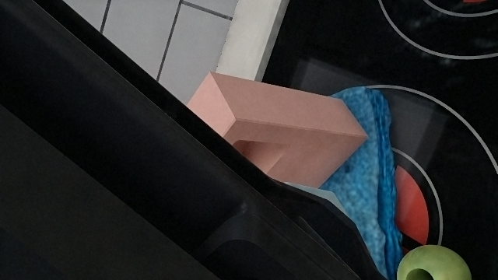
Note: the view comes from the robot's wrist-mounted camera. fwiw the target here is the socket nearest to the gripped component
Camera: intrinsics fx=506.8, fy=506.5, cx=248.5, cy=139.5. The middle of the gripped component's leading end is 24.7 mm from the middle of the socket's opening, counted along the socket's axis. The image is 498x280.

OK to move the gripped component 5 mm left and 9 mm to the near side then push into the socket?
Not yet. That move goes the wrong way. Swing the gripped component's rear end 5° to the far side, pivoting on its leading end. Turn it 6° counterclockwise, as seen from its rear end. Move the gripped component 5 mm left and 9 mm to the far side. Then guide it straight in.
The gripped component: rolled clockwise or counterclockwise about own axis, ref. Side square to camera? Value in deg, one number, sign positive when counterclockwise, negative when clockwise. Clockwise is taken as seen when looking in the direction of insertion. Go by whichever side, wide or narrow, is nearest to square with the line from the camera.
32
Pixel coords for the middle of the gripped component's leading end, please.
(284, 210)
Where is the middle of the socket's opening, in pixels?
(244, 167)
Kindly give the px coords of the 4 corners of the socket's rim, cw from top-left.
(237, 139), (291, 144), (250, 191), (195, 191)
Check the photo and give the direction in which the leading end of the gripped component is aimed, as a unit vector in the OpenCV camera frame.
[-0.37, -0.71, 0.60]
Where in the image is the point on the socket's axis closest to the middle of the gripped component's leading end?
(275, 228)
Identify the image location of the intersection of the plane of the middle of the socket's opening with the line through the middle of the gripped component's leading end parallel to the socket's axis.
(250, 148)
